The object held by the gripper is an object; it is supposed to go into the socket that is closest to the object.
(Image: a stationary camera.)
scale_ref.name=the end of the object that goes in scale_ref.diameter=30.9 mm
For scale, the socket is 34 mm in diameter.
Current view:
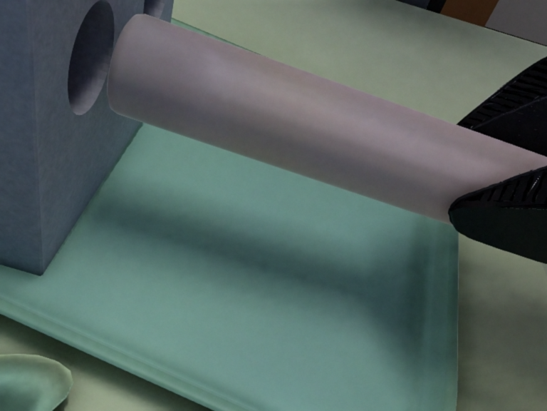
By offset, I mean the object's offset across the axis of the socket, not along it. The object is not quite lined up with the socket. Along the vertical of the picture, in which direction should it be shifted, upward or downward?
Downward

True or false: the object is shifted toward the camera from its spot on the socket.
False
